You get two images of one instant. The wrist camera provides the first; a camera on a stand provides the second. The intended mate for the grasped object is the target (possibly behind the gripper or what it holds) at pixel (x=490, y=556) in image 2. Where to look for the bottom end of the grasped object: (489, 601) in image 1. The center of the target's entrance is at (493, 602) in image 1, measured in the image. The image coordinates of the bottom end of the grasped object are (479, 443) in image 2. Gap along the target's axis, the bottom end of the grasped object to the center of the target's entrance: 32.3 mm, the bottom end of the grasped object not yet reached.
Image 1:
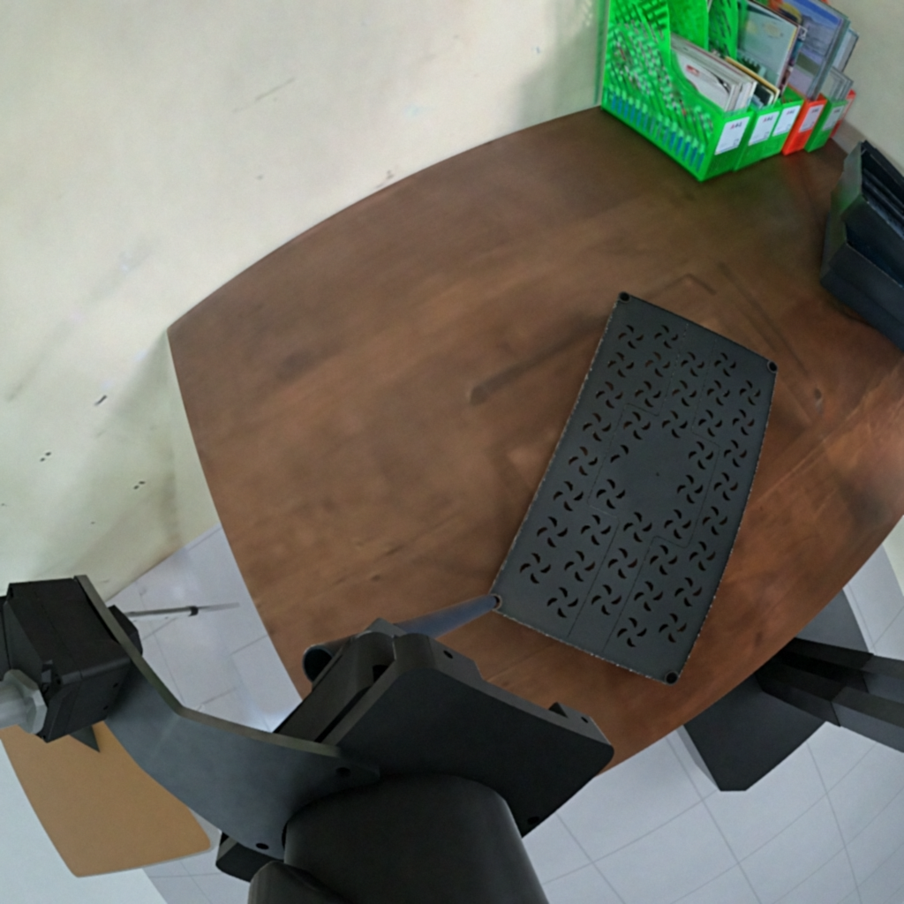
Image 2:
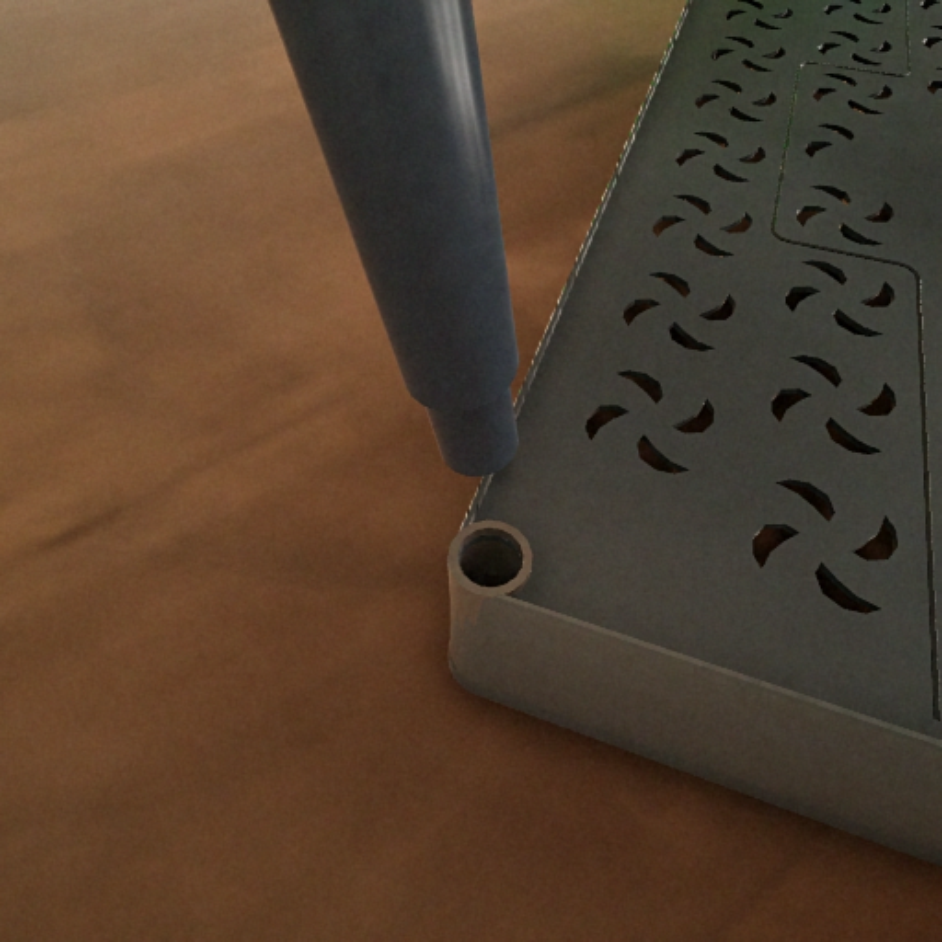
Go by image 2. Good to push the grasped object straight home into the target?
Not yet. Swing the grasped object's tail end 9° right, pivoting on its leading end. Shift the grasped object 2.6 mm right and 3.1 mm towards the camera. Then slide it straight in.
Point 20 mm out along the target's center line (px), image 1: (492, 603)
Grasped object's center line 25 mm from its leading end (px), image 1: (483, 604)
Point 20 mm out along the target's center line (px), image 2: (492, 502)
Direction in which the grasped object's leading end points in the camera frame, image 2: [0.15, 0.55, 0.82]
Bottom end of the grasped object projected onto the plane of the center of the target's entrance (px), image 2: (477, 542)
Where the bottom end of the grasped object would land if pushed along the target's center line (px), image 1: (491, 598)
